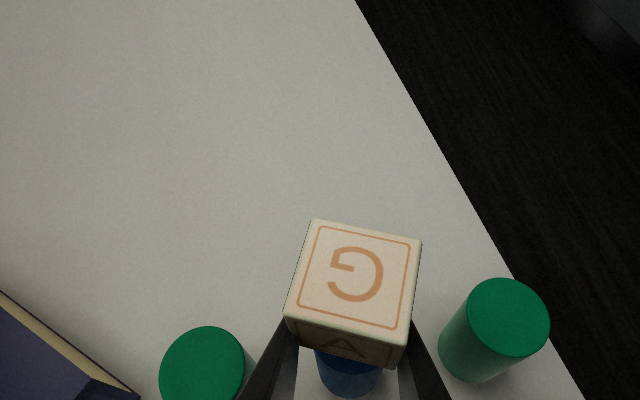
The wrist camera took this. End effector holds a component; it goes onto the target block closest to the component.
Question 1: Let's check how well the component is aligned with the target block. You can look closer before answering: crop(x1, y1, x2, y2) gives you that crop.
crop(250, 210, 430, 390)
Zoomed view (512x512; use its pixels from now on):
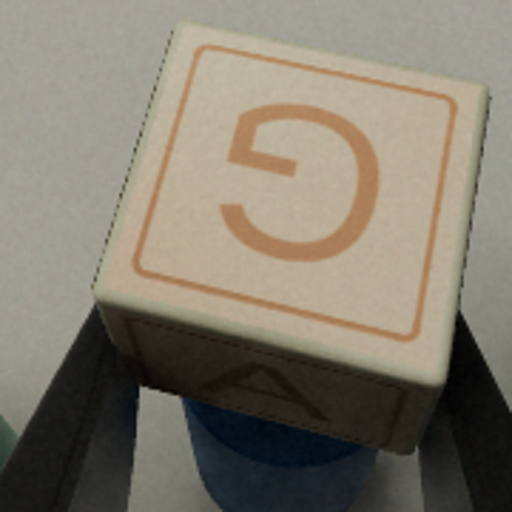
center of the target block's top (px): [291, 338]
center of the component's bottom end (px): [294, 289]
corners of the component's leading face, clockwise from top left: [190, 141], [455, 201], [414, 461], [121, 384]
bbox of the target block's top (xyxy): [170, 223, 413, 467]
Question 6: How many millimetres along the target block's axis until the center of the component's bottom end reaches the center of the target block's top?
Can't tell exactly from nearly end-on: probably 16 to 32 mm. A look from the side would settle it.
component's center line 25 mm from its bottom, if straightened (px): [302, 203]
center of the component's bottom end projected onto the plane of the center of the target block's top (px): [290, 336]
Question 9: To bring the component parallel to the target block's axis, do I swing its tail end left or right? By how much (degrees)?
left, 1°
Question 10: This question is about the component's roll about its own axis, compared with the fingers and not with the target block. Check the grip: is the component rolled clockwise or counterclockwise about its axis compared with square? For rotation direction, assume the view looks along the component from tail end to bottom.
clockwise
